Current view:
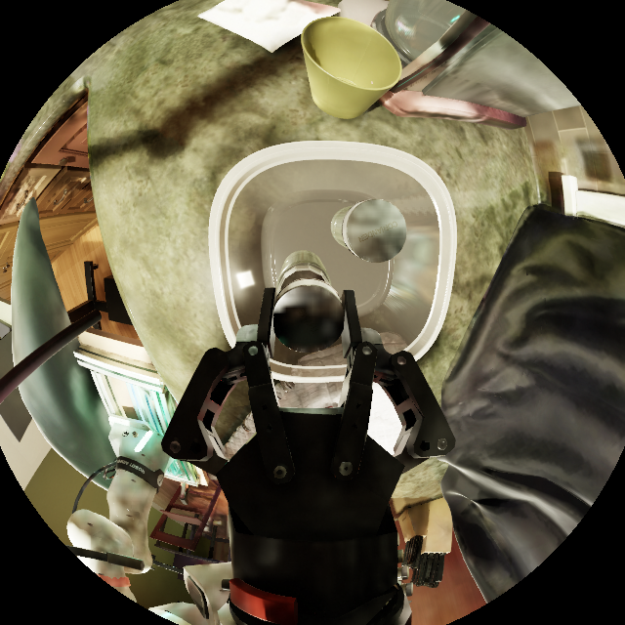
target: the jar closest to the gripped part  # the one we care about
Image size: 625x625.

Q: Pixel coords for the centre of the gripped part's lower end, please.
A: (308, 312)

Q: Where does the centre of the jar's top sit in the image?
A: (304, 294)

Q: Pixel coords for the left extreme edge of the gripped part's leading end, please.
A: (273, 315)

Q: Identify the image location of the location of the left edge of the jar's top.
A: (277, 297)

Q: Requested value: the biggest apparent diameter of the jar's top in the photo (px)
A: 54 px

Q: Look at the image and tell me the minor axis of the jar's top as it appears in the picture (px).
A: 51 px

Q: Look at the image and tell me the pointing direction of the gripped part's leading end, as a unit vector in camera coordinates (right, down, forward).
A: [-0.04, -0.35, 0.93]

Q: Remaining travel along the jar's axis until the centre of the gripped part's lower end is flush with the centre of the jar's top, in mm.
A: 17 mm

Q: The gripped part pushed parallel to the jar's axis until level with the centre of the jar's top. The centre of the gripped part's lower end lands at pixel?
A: (307, 303)

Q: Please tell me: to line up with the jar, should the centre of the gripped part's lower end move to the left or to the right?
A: Left

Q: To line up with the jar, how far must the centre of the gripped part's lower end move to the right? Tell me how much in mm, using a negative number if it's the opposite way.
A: -1

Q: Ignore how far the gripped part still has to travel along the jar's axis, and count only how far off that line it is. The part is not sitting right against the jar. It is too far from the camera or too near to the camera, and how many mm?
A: Too far from the camera, by 7 mm.

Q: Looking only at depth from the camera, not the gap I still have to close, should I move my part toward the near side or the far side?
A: Toward the near side.
